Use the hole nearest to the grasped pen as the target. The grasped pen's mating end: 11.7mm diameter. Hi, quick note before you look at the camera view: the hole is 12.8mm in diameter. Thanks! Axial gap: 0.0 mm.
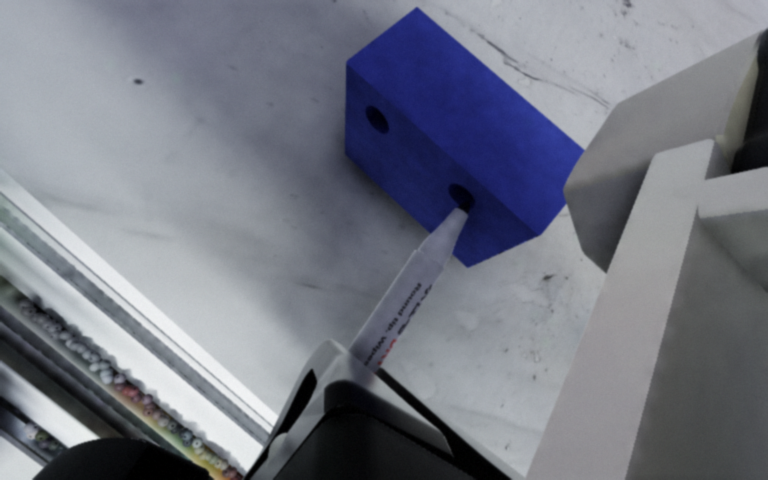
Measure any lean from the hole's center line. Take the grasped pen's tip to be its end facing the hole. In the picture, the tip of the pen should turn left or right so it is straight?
right
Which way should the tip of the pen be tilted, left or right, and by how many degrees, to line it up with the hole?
Right, 9 degrees
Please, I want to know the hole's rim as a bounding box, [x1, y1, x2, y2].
[448, 183, 475, 208]
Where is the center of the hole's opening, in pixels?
[461, 196]
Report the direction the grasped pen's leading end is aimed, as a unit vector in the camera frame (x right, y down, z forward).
[0.57, -0.82, 0.10]
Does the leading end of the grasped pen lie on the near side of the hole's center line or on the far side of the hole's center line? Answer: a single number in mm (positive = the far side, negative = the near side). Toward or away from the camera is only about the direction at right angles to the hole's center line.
-1
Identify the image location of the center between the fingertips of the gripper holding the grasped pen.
[351, 371]
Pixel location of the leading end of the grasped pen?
[468, 201]
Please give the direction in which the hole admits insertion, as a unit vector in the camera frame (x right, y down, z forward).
[0.68, -0.69, 0.26]
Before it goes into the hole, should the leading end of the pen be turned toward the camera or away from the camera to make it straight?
away
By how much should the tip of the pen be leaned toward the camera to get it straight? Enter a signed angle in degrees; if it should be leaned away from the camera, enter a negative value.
-10°
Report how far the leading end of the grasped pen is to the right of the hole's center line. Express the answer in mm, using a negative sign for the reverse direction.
3
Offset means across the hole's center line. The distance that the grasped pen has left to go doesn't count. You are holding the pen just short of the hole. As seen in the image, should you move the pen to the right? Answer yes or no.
No
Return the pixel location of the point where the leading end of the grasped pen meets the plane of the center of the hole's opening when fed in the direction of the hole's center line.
[468, 201]
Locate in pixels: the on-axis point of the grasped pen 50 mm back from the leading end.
[395, 311]
